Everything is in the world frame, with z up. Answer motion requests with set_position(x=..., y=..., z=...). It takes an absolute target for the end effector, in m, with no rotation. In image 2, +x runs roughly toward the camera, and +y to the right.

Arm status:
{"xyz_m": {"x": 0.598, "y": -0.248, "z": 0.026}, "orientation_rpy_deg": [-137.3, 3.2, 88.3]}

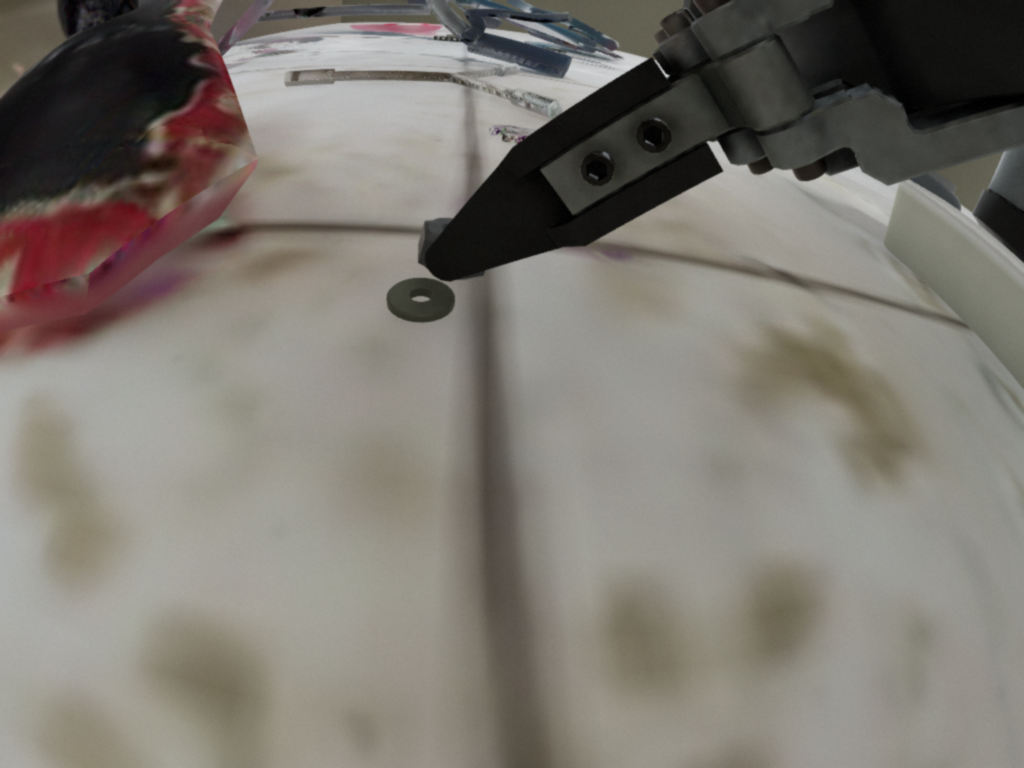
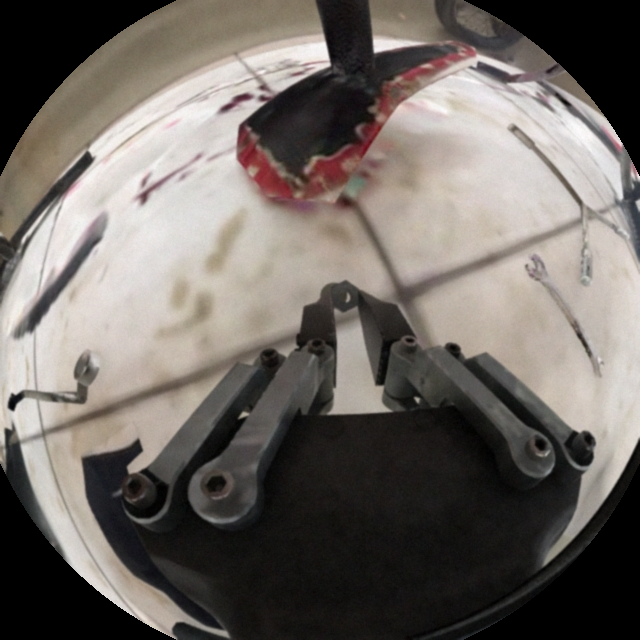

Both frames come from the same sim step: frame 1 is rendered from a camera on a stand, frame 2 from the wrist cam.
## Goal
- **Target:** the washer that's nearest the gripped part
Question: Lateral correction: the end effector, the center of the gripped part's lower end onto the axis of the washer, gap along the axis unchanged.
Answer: set_position(x=0.593, y=-0.253, z=0.026)
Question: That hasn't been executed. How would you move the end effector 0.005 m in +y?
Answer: set_position(x=0.598, y=-0.243, z=0.026)
